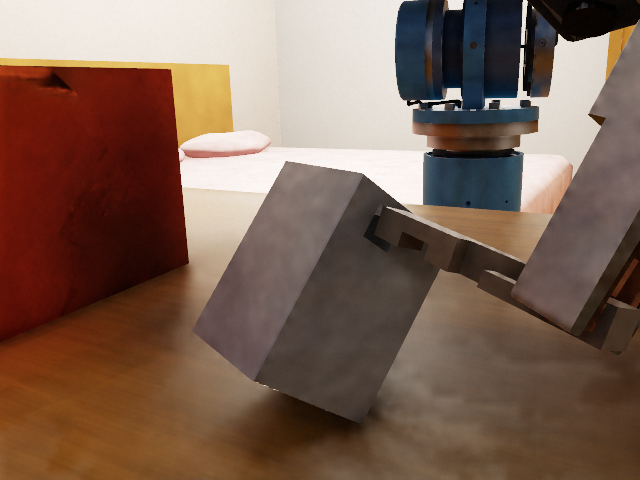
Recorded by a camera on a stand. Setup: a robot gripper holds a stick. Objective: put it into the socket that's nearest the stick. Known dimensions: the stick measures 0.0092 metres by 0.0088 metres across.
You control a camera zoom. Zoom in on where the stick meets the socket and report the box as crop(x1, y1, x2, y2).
crop(340, 160, 490, 310)
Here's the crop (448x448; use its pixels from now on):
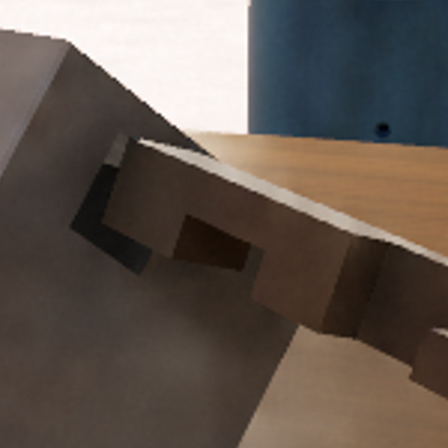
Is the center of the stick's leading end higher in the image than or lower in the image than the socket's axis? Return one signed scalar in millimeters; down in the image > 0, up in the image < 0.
-2.2
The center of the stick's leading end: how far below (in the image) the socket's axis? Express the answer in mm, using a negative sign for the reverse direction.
-2.2
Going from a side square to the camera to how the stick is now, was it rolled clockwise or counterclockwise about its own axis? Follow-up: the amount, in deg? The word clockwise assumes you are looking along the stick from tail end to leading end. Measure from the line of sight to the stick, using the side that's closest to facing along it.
10 deg counterclockwise
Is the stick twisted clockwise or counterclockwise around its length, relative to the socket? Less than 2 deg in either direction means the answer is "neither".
counterclockwise
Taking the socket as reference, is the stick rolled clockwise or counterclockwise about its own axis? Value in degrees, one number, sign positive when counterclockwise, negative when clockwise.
19
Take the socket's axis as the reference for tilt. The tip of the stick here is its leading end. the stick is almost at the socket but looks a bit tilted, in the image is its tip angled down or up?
its tip is angled up.
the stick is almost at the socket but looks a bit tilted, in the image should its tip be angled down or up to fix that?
its tip should be angled down.
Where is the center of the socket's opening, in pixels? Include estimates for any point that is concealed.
(129, 205)
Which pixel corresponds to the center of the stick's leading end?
(150, 187)
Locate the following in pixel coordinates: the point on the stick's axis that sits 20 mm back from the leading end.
(287, 251)
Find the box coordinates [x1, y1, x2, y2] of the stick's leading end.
[101, 136, 198, 236]
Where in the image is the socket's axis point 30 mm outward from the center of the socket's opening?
(359, 267)
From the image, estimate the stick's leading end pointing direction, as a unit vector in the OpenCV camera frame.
[-0.51, -0.31, 0.80]
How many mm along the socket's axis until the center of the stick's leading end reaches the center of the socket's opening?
2.0 mm
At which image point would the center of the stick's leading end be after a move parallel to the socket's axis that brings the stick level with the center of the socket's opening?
(137, 184)
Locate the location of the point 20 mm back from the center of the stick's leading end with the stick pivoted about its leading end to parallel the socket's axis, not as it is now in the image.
(299, 225)
